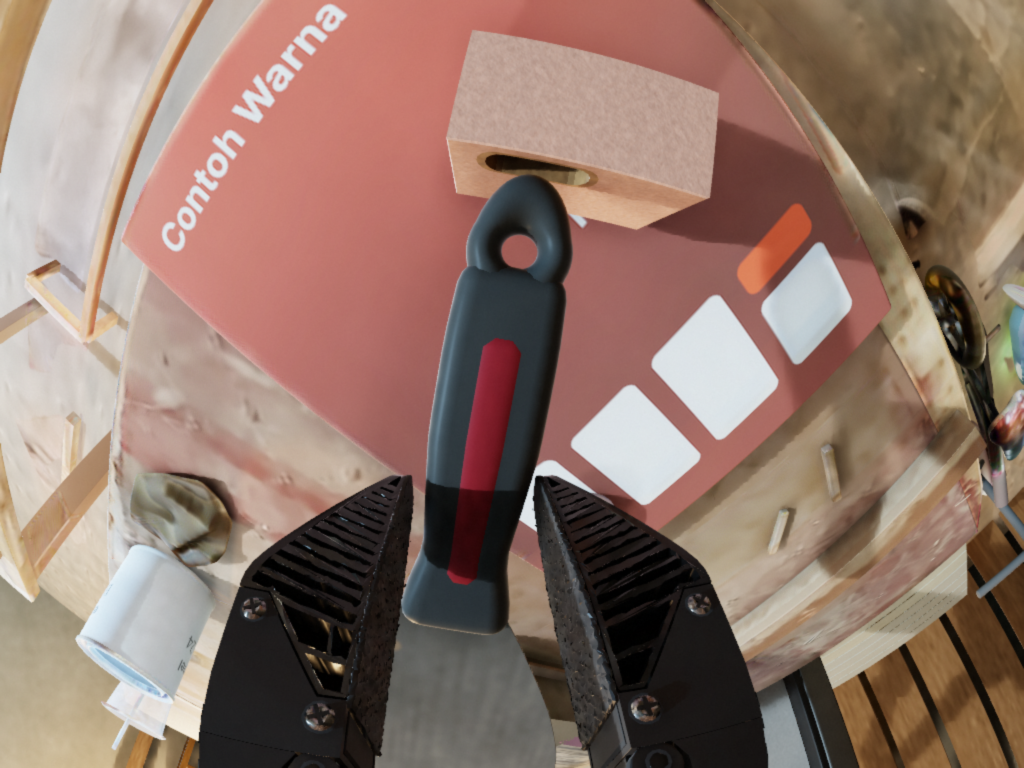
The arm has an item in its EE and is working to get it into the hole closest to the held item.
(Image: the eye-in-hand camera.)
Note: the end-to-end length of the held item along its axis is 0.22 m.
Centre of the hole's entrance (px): (537, 170)
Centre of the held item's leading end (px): (533, 175)
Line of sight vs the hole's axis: 72 degrees
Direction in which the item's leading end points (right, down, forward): [0.18, -0.98, -0.11]
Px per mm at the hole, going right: 3.8
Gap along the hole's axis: 2.3 mm
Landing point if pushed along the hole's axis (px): (535, 167)
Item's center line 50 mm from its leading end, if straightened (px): (500, 364)
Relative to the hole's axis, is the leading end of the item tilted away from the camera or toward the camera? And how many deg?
Away, 2 degrees
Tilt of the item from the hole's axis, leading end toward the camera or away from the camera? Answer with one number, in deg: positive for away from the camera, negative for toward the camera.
2
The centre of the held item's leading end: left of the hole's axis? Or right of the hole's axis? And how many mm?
Left, 0.6 mm
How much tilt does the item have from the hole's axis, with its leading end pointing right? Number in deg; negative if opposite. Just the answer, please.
0
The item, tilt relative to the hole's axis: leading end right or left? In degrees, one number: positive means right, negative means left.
0
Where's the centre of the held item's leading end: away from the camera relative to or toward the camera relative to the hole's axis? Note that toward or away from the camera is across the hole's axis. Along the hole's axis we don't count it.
Toward
